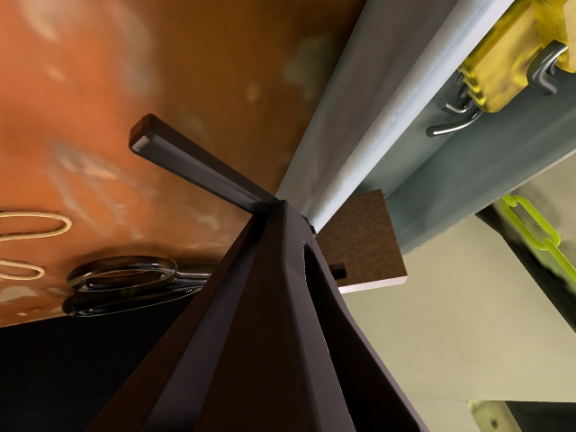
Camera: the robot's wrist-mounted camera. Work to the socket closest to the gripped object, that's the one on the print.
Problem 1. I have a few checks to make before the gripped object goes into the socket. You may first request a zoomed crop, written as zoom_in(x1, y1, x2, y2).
zoom_in(250, 150, 420, 320)
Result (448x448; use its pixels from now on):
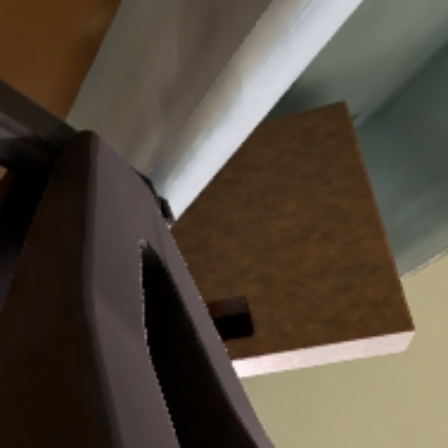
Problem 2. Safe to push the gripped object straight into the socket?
Not yet. Swing the gripped object's back end 12° to the right, pivoting on its leading end. Twist it 12° clockwise, as seen from its back end. Shift the gripped object 1.1 mm to the right and 4.4 mm toward the bottom of the picture. Then push it straight in.
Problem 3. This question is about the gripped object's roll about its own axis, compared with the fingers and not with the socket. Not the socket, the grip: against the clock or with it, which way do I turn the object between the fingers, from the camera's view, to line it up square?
with
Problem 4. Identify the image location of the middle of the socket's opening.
[224, 319]
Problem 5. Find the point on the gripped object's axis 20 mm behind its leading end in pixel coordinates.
[65, 176]
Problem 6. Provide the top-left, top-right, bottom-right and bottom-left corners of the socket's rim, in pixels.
[194, 304], [246, 294], [255, 335], [201, 345]
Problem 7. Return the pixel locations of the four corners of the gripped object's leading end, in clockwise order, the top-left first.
[101, 212], [161, 178], [179, 224], [116, 258]
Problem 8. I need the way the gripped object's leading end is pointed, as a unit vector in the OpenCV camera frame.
[0.51, 0.31, 0.80]
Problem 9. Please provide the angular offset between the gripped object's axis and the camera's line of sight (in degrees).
32
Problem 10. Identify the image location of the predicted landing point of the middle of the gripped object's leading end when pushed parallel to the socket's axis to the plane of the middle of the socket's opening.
[218, 301]
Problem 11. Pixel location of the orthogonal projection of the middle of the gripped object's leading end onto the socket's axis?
[147, 246]
